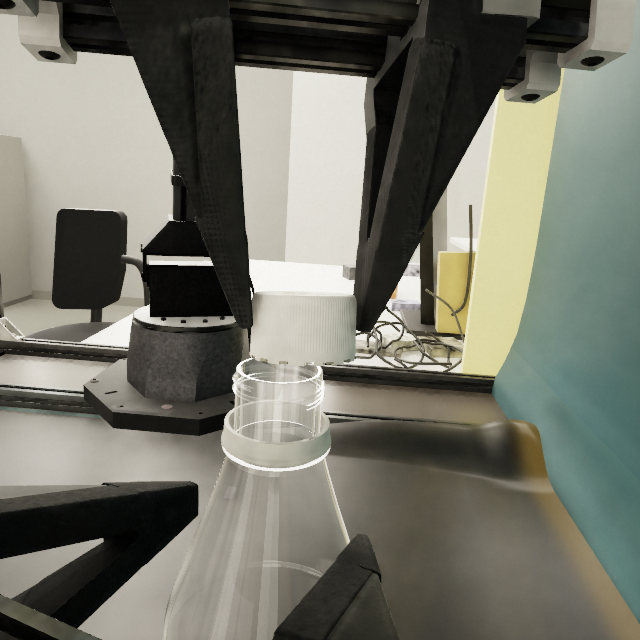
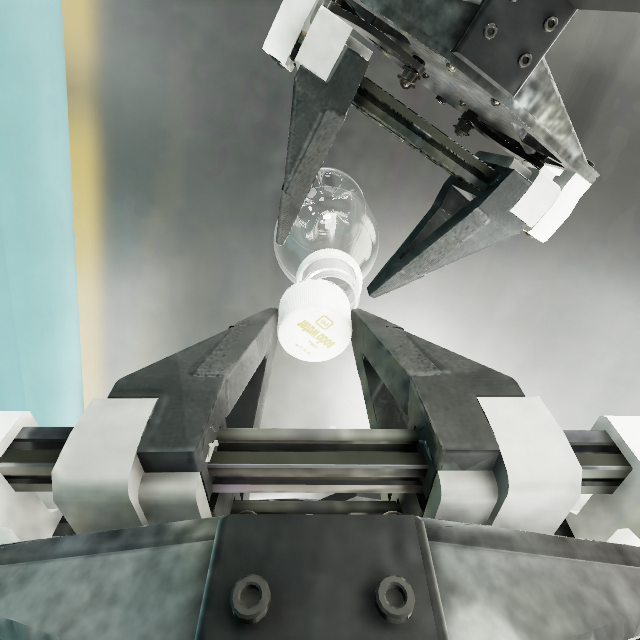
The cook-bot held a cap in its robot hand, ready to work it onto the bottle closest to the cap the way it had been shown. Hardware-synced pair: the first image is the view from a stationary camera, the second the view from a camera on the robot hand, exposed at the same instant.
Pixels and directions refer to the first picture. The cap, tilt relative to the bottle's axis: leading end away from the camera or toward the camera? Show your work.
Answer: If it were straight, the cap would be seen about 72° from end-on
It's seen about 81° from end-on
Its rear end leans 81 - 72 = 9° away from the camera, so its leading end points toward the camera
Answer: toward
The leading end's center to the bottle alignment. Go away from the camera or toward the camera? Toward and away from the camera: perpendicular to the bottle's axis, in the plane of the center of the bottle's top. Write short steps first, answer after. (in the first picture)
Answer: The first picture: leading end at (302, 356), bottle at (279, 368)
The second picture: leading end at (314, 308), bottle at (330, 300)
Let g be the gap along the axis, d the offset away from the first picture's camera, and s the offset to the right in the first picture
s ≈ 6.4 mm
In the first picture it looks 3.6 mm out along the axis: 0.94 g + 0.33 d - 0.01 s = 3.6
In the second picture it looks 3.1 mm out along the axis: 0.42 g + 0.89 d - 0.17 s = 3.1
Solving: g = 2.7 mm, d = 3.4 mm
Answer: toward
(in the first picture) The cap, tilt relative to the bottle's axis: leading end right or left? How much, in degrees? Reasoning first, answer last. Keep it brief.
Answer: Leading end at (302, 356)
10 mm back along its center line: (303, 322)
If it were straight, that would be at (304, 323)
The difference has a component of 0.9 px left
At about 3.51 px/mm, that's 0.9 / 3.51 = 0.3 mm
Its rear end leans asin(0.3 / 10) = 2° that way, so its leading end points right
Answer: right, 2°
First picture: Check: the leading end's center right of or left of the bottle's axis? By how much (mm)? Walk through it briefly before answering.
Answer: Leading end at (302, 356), bottle at (279, 368)
Gap along the axis ≈ 2.6 mm
Pushed straight on, it lands at (302, 365)
Its miss has a component of 22.4 px right
Scale that way ≈ 3.5 px/mm
Offset = 22.4 / 3.5 = 6.4 mm
Answer: right, 6.4 mm
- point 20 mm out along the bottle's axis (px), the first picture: (282, 299)
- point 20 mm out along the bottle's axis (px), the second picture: (331, 322)
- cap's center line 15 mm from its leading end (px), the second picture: (314, 330)
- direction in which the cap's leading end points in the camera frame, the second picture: [-0.01, -0.60, 0.80]
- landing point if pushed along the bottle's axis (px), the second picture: (314, 306)
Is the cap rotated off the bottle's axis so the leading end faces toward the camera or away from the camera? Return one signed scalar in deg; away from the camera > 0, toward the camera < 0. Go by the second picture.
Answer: -9
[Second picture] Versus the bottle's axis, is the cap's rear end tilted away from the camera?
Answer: yes
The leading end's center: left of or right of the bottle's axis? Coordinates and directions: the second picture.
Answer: left
